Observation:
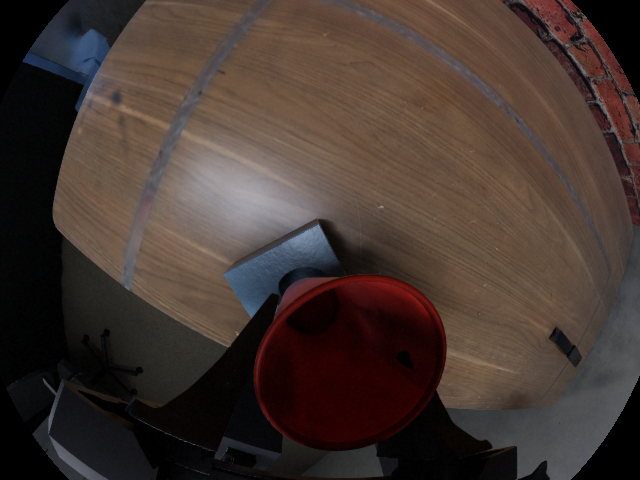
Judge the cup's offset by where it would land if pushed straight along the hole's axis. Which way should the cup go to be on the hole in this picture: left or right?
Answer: left

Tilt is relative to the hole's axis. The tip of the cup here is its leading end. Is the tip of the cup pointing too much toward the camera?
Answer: No

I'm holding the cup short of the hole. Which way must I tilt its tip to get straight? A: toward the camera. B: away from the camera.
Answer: A

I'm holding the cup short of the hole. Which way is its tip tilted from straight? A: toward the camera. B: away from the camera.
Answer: B

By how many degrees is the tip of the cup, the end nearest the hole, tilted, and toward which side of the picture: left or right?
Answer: 7° to the left

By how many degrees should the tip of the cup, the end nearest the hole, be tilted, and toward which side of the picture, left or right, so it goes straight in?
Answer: 7° to the right

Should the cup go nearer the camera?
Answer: Yes

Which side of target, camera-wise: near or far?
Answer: Far.

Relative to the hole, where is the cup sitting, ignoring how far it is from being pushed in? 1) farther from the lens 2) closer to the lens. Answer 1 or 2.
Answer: 1
